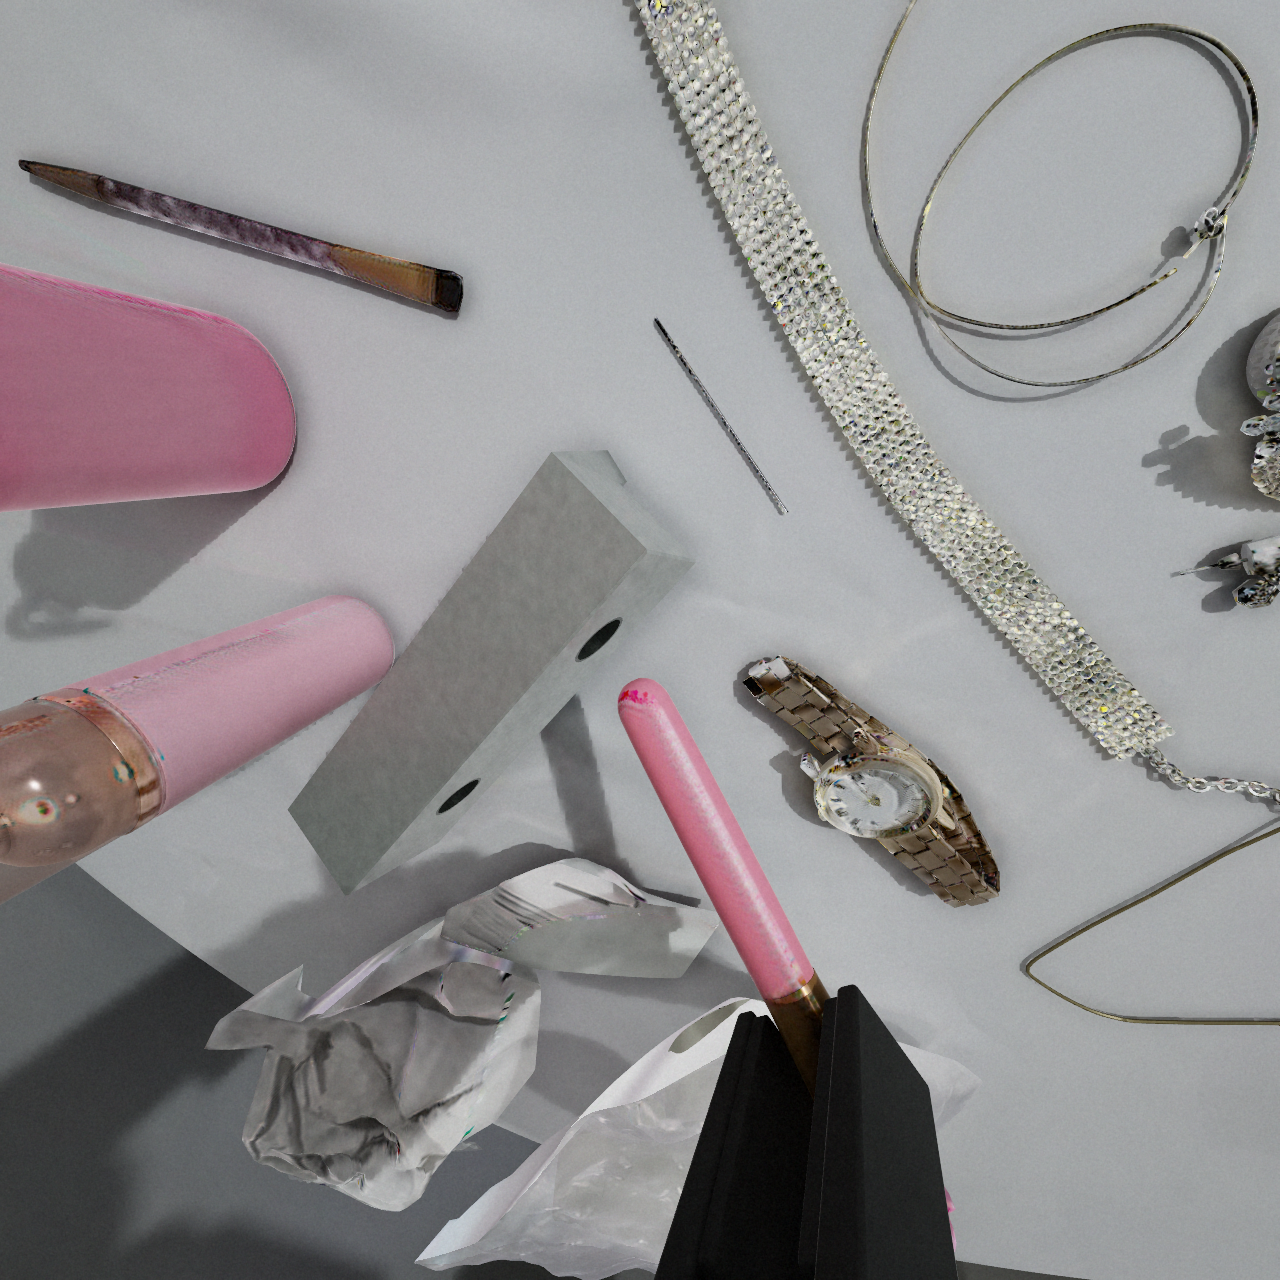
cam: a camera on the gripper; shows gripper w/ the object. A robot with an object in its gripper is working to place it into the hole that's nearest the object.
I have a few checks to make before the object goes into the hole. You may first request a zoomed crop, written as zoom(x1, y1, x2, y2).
zoom(460, 560, 820, 920)
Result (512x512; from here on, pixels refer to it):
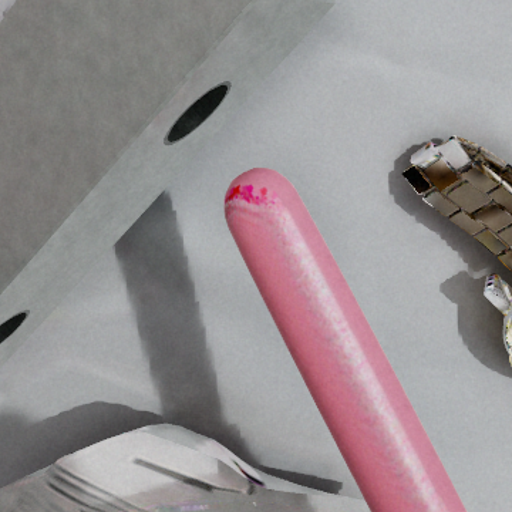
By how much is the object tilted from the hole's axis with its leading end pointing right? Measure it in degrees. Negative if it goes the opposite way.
14
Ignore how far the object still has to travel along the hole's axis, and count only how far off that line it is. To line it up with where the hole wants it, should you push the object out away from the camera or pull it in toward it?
Push out
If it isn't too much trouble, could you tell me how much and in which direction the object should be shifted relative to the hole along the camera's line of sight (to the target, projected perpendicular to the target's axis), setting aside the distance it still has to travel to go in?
1.7 mm away from the camera
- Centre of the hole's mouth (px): (197, 113)
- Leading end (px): (243, 172)
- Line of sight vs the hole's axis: 75°
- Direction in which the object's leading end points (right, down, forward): [-0.47, -0.85, 0.24]
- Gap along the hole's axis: 13.1 mm
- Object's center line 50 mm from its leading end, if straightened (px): (461, 415)
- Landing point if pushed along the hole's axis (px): (191, 115)
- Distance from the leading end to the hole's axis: 2.0 mm
